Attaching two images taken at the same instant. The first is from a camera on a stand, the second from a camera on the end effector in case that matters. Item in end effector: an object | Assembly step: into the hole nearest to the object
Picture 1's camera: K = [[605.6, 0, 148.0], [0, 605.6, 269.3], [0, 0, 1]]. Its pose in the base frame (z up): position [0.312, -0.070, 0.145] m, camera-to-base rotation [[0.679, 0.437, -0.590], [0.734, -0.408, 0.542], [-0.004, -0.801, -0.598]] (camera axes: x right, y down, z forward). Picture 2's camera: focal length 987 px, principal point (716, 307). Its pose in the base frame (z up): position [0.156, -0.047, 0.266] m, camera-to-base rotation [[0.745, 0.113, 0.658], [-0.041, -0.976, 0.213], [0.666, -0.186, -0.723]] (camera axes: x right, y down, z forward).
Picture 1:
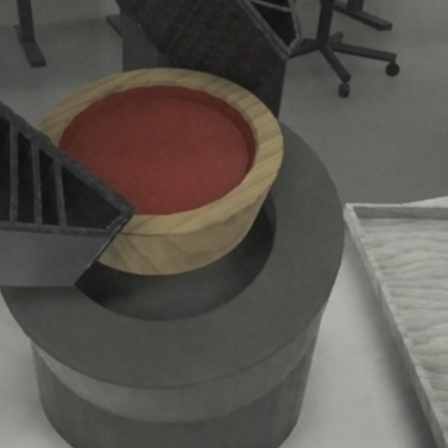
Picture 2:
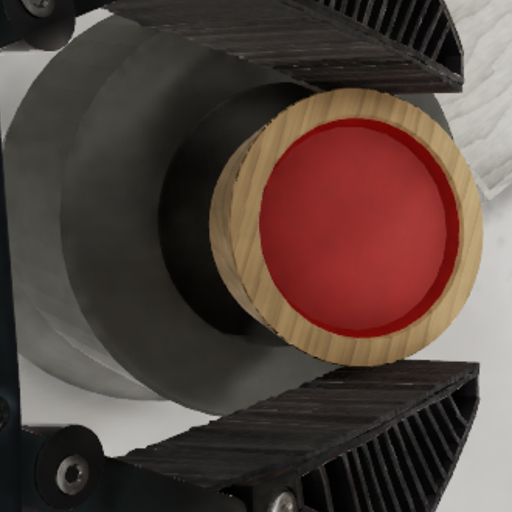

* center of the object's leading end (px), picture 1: (158, 199)
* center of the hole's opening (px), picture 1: (163, 219)
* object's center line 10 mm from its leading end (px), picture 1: (157, 166)
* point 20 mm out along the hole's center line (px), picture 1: (156, 167)
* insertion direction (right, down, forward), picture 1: [0.10, 0.48, 0.87]
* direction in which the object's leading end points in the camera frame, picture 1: [0.05, 0.62, 0.79]
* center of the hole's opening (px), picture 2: (296, 217)
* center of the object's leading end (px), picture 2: (323, 229)
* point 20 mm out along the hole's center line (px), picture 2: (354, 233)
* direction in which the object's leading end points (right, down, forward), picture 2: [-0.77, -0.05, 0.64]
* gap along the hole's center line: 0.0096 m
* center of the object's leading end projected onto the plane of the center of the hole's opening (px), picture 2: (297, 222)
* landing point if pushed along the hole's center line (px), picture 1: (162, 222)

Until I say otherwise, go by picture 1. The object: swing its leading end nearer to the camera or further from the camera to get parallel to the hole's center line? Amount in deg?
9 degrees further

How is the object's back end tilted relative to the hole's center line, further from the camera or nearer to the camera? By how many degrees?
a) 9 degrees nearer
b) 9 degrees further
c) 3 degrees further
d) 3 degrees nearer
b

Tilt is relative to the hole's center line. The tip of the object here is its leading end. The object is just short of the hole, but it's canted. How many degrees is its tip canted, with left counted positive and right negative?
+4°

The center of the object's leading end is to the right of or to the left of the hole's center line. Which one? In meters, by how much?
0.0005 m left

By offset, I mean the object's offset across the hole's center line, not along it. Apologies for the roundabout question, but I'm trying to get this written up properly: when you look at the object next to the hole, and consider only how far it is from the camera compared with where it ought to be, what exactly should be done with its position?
Move it farther from the camera

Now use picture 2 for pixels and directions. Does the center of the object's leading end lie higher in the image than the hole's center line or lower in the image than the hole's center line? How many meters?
0.0009 m lower
